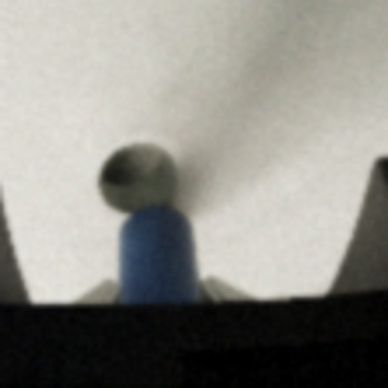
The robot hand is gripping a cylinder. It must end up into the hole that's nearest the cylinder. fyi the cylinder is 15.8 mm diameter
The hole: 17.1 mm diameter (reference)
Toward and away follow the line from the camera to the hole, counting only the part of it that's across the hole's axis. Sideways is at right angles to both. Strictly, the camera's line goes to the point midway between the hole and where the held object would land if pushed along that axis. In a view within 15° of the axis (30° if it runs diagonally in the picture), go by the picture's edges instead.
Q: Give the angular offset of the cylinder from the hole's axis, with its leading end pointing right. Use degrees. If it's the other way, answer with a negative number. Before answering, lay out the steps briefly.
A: Leading end at [156, 236]
20 mm back along its center line: [158, 289]
If it were straight, that would be at [182, 287]
The difference has a component of 21.5 px left
At about 5.26 px/mm, that's 21.5 / 5.26 = 4.1 mm
Its rear end leans asin(4.1 / 20) = 12° that way, so its leading end points right
Answer: 12
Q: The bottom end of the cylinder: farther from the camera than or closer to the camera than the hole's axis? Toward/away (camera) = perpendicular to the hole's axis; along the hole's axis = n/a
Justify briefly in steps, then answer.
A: Leading end at [156, 236], hole at [138, 179]
Gap along the axis ≈ 7.9 mm
Pushed straight in, it lands at [147, 218]
Its miss has a component of 38.8 px farther from the camera
Scale that way ≈ 3.91 px/mm
Offset = 38.8 / 3.91 = 9.9 mm
Answer: farther
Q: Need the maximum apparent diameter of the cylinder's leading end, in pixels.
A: 76 px
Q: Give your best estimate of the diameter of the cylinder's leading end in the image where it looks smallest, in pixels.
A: 63 px
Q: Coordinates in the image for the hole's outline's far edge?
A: [153, 209]
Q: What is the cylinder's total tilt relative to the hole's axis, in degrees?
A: 13°
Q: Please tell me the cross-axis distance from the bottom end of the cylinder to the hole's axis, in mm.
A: 10.1 mm
